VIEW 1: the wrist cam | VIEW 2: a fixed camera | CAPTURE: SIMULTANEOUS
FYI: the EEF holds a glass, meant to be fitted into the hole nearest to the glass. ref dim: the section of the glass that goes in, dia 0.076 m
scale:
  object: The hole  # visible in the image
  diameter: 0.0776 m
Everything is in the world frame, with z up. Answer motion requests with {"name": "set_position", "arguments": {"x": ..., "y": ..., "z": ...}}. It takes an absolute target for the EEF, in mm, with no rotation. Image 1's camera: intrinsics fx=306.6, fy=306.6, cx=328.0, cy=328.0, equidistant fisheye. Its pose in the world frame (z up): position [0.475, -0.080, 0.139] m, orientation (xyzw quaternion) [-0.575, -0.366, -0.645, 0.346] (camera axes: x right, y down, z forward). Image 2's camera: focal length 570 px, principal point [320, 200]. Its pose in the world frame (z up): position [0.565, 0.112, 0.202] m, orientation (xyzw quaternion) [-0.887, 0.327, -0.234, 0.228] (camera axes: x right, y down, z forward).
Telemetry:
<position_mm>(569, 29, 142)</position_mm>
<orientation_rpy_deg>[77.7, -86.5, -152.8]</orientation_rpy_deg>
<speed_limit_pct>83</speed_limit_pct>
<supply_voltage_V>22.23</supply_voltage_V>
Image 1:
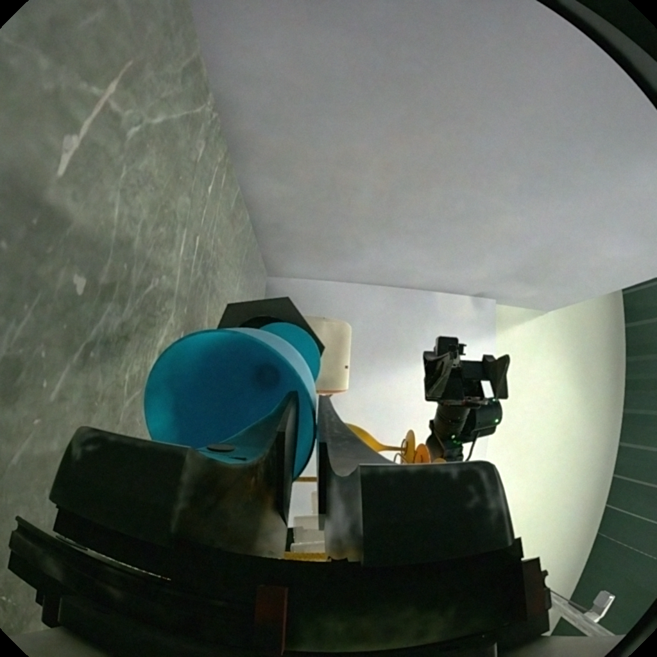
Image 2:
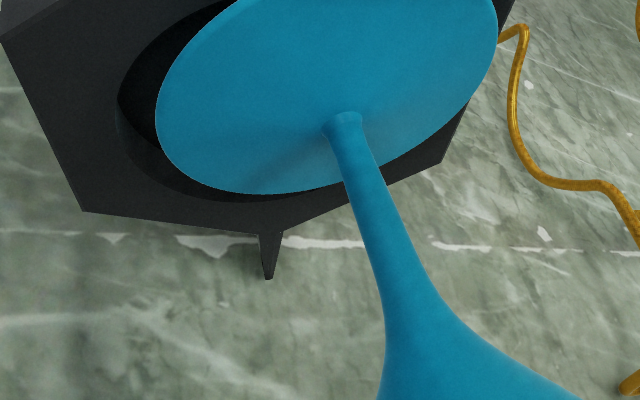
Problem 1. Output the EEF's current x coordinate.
569
